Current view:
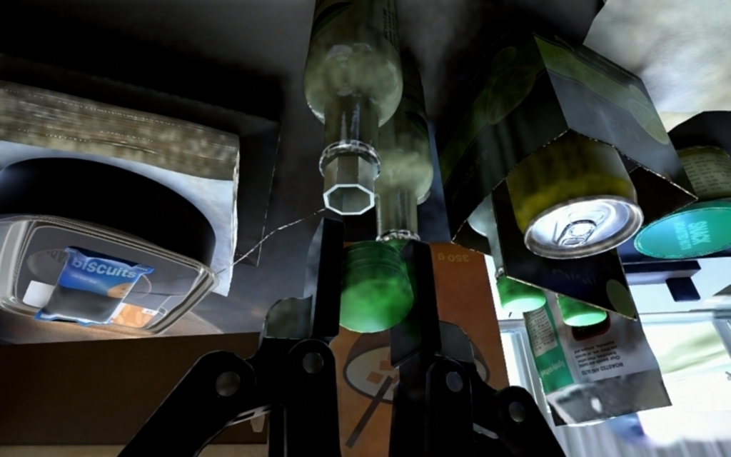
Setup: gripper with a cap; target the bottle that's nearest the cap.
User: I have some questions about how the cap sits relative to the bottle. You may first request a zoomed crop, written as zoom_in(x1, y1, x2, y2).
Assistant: zoom_in(260, 90, 480, 310)
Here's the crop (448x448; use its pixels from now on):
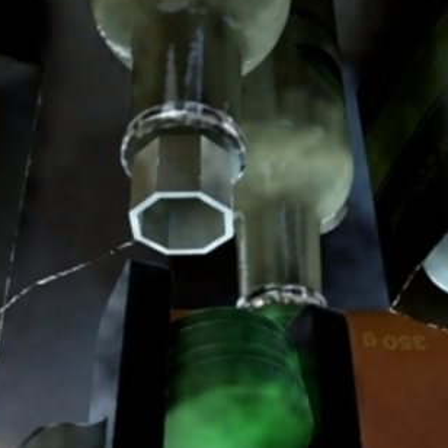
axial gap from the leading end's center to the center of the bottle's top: 32 mm

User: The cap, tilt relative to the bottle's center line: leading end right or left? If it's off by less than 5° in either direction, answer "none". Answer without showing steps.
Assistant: left

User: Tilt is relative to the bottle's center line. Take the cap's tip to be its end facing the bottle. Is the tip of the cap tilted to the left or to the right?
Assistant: The tip is tilted to the left.
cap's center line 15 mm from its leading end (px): (227, 432)
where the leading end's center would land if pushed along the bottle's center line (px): (217, 209)
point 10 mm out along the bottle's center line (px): (180, 268)
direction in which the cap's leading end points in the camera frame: [-0.11, -0.60, 0.79]

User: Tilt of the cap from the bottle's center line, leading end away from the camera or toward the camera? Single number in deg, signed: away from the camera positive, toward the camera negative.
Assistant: 19.9

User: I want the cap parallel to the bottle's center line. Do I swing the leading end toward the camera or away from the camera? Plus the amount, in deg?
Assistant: toward, 19.9°
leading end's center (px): (216, 362)

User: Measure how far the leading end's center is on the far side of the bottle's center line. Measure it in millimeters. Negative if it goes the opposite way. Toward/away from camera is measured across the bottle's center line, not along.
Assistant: -5

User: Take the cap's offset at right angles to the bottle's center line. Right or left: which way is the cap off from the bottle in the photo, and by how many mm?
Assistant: Right, 6 mm

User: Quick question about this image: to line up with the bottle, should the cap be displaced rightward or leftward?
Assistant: It should be displaced leftward.
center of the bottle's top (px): (182, 224)
